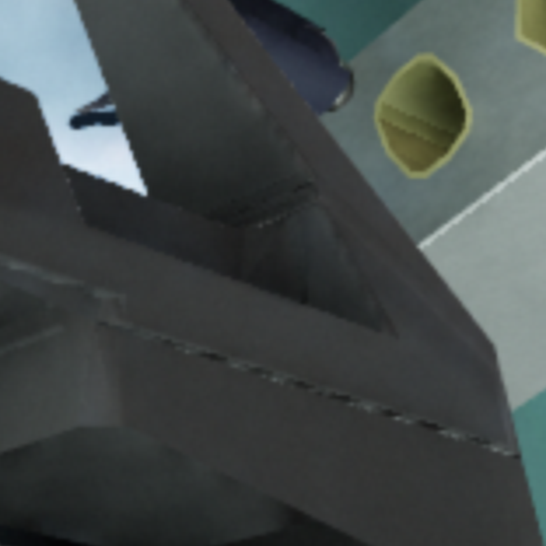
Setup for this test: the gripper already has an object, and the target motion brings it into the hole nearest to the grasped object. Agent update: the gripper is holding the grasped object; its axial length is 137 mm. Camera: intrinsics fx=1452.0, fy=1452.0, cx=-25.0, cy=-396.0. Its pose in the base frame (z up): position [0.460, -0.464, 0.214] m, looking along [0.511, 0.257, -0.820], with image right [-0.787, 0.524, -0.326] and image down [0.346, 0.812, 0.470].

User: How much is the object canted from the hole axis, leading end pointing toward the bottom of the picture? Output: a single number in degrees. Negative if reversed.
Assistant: 4
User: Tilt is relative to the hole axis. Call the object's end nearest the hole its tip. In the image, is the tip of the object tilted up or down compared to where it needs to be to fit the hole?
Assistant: down
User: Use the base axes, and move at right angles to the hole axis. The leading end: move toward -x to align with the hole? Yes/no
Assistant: yes
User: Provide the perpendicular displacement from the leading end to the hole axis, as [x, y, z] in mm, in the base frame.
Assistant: [-2.4, -0.6, 0.2]
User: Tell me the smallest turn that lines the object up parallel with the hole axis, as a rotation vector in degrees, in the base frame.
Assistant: [-3, 0, 2]
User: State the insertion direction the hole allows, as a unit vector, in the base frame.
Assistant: [-0.27, 0.89, -0.38]
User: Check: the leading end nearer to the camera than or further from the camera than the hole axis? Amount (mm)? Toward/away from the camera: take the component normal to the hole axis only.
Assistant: further, 2.1 mm
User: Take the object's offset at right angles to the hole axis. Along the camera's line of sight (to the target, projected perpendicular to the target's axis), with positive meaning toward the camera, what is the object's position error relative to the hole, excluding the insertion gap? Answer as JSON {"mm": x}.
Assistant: {"mm": -2.1}
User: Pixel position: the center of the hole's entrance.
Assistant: (421, 115)
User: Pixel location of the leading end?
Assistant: (344, 92)
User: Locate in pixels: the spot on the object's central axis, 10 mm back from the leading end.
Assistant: (291, 62)
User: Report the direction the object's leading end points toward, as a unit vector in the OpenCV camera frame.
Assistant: [0.77, 0.51, 0.39]
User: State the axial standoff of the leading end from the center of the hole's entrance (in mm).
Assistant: 11.7 mm
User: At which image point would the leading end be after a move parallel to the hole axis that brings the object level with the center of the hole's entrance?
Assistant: (406, 120)
